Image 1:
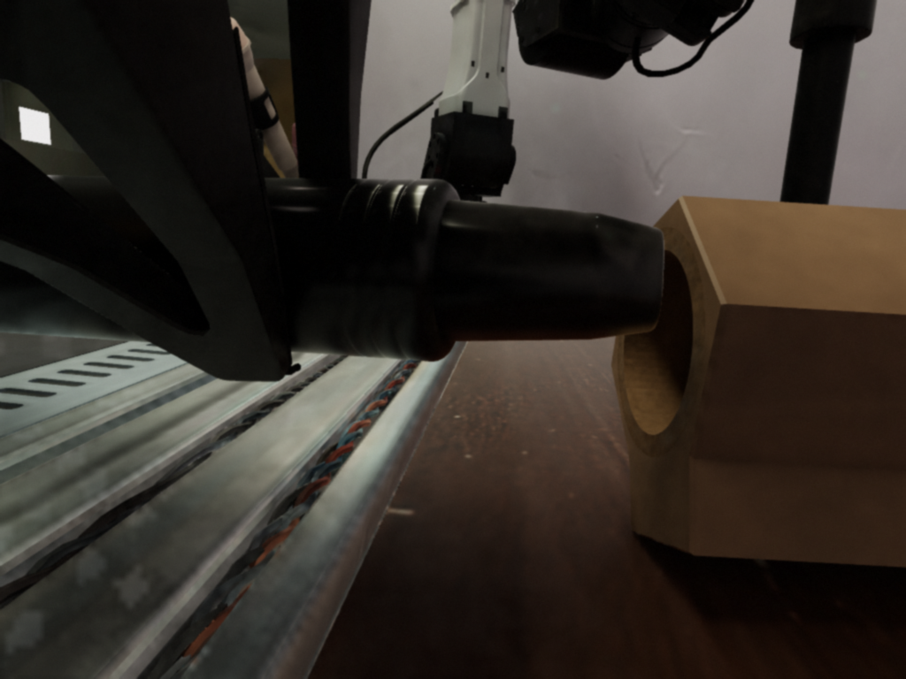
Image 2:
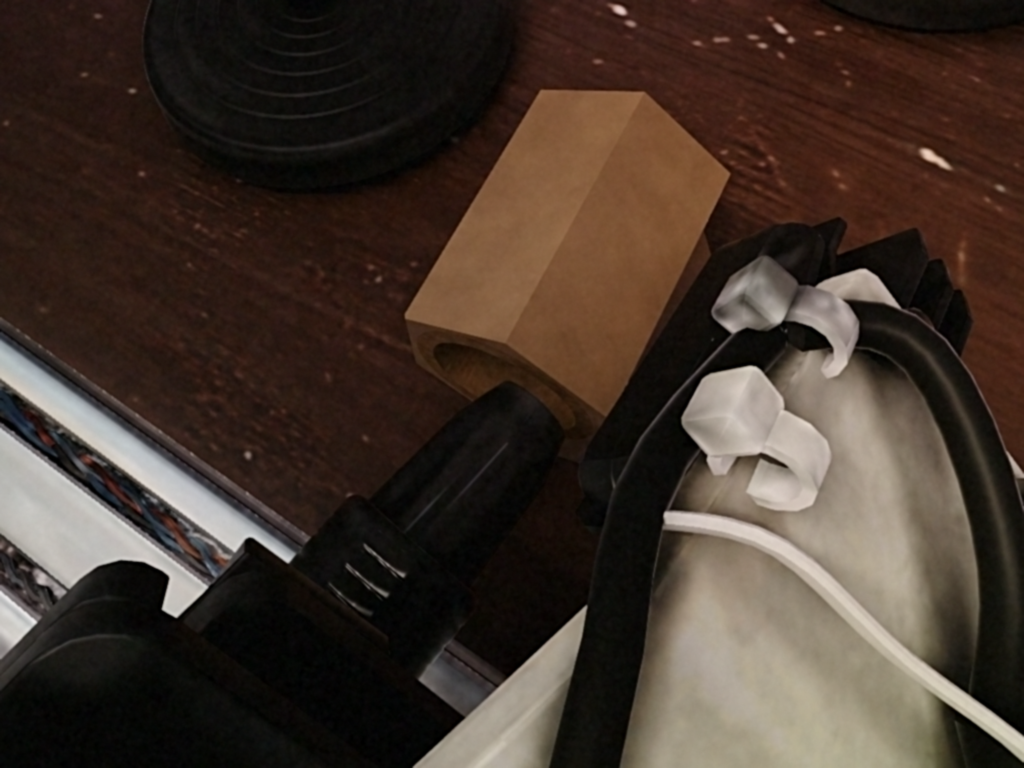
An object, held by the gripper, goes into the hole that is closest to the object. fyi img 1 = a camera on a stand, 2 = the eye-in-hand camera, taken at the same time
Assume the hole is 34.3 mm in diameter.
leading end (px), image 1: [658, 281]
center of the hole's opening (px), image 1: [652, 342]
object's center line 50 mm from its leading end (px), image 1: [370, 269]
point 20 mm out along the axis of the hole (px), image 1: [546, 335]
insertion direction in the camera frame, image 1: [1.00, 0.06, 0.01]
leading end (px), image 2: [537, 407]
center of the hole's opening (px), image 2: [503, 388]
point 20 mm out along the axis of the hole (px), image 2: [459, 469]
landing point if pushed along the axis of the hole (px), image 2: [547, 387]
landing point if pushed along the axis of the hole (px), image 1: [685, 282]
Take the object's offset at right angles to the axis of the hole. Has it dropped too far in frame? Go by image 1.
No
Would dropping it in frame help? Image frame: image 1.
Yes
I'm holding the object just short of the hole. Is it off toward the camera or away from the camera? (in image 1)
It's off toward the camera.
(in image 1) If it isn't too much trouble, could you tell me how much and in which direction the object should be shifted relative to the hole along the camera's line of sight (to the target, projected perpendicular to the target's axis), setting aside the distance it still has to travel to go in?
13 mm away from the camera
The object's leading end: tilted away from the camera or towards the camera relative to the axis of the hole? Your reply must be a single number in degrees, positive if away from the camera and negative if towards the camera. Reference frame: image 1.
-13
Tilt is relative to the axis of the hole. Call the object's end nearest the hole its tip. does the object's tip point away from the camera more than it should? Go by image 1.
no
